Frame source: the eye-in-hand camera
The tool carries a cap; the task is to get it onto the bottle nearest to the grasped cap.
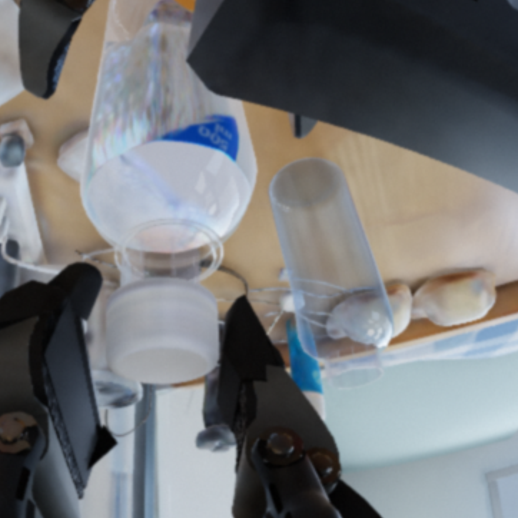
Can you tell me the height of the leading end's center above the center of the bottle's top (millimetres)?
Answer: 7.4 mm
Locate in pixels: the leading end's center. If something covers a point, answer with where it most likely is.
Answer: [161, 306]
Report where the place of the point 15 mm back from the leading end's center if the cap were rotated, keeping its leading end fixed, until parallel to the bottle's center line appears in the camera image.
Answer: [162, 357]
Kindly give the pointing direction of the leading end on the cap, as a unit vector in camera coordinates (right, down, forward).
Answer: [-0.03, -0.87, 0.49]
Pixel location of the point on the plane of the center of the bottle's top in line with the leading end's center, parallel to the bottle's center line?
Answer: [161, 283]
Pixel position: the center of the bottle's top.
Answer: [161, 297]
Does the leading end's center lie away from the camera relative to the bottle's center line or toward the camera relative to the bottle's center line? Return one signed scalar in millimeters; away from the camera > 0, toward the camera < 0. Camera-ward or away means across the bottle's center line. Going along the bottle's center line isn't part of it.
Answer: -7.1
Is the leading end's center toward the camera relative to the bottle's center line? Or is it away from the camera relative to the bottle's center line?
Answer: Toward
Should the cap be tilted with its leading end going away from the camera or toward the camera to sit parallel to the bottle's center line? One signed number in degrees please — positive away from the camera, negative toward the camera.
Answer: 2
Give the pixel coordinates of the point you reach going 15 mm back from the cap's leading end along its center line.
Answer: [162, 357]
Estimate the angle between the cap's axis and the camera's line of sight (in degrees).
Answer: 61°
